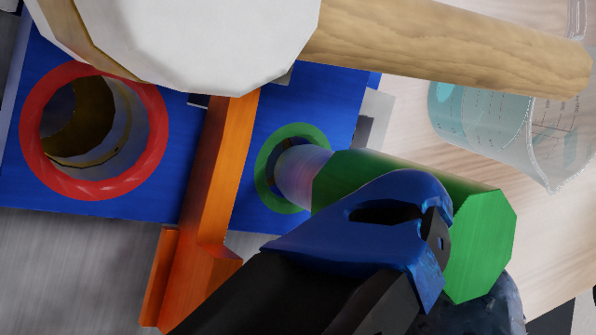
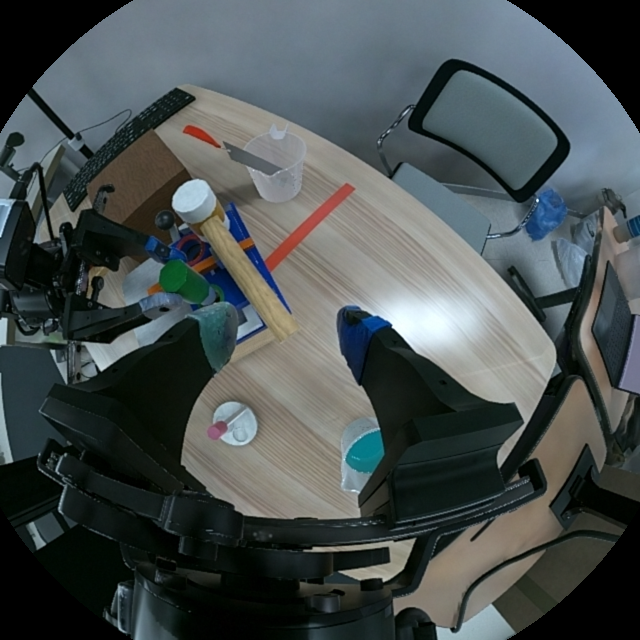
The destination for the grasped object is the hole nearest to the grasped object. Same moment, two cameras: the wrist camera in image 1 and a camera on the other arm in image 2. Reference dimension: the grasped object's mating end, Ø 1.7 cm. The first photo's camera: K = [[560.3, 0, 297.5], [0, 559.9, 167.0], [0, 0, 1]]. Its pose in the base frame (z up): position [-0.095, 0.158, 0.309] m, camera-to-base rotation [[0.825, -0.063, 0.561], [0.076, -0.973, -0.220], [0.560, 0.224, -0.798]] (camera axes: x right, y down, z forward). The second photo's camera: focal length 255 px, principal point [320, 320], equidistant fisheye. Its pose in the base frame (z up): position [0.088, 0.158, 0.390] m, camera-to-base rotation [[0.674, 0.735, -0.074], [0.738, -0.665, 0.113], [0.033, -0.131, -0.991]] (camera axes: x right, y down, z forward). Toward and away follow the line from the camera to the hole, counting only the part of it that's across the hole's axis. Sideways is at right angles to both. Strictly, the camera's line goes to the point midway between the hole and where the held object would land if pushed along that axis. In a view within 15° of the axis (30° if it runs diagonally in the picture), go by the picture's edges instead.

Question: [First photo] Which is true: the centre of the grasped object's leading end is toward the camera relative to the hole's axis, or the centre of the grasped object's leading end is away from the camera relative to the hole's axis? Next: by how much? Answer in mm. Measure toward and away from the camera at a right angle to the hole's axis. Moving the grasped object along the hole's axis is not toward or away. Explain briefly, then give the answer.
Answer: The first photo: leading end at [295, 170], hole at [295, 169]
The second photo: leading end at [208, 296], hole at [210, 299]
Let g be the gap along the axis, d the offset away from the first photo's camera, and s the offset downward in the first photo
s ≈ 0.3 mm
In the first photo it looks 0.2 mm out along the axis: 0.6 g + 0.8 d = 0.2
In the second photo it looks 2.3 mm out along the axis: 0.43 g - 0.66 d + 0.61 s = 2.3
Solving: g = 2.5 mm, d = -1.6 mm
Answer: toward, 1.6 mm
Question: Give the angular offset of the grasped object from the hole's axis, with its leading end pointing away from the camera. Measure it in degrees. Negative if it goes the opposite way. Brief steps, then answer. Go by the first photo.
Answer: Leading end at [295, 170]
50 mm back along its center line: [426, 225]
If it were straight, that would be at [428, 224]
The difference has a component of 1.5 px toward the camera
At about 3.09 px/mm, that's 1.5 / 3.09 = 0.5 mm
Its rear end leans asin(0.5 / 50) = 1° that way, so its leading end points away from the camera
Answer: +1
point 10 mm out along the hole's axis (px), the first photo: [315, 177]
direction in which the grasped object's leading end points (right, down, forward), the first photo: [-0.55, -0.23, 0.80]
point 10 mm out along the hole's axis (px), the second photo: [205, 296]
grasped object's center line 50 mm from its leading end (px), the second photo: [181, 281]
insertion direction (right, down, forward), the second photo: [-0.03, 0.13, 0.99]
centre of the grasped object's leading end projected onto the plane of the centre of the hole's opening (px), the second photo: [209, 297]
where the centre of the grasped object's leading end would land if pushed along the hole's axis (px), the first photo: [290, 168]
